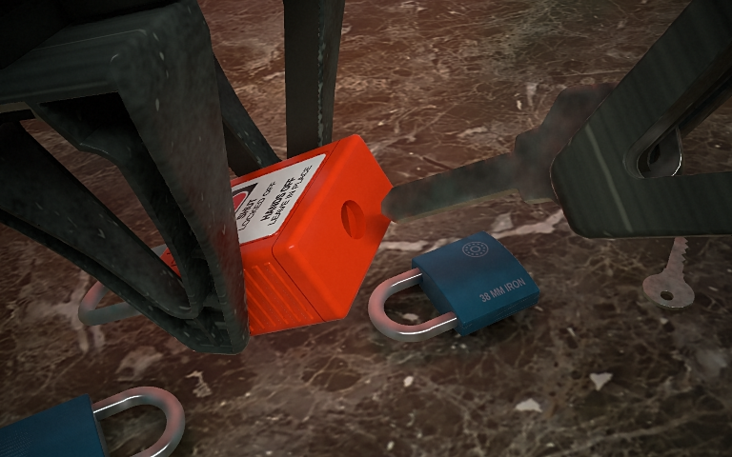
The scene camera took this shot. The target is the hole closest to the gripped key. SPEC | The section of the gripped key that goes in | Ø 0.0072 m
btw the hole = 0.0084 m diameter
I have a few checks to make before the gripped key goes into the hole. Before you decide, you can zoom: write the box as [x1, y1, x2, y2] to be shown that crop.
[340, 110, 570, 340]
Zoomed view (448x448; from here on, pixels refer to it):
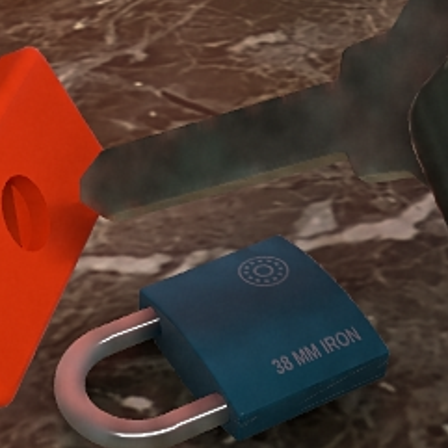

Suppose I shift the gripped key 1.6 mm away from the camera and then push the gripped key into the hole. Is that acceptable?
Yes. It's already straight, so go ahead.
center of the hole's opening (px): (26, 213)
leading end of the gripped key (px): (84, 193)
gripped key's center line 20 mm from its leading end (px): (259, 142)
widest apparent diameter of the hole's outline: 79 px
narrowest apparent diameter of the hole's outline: 45 px
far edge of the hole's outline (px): (47, 207)
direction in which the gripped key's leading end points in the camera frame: [-0.80, 0.22, 0.56]
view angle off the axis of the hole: 56°
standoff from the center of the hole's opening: 8.7 mm
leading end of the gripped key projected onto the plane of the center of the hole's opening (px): (17, 212)
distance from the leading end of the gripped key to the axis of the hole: 1.6 mm
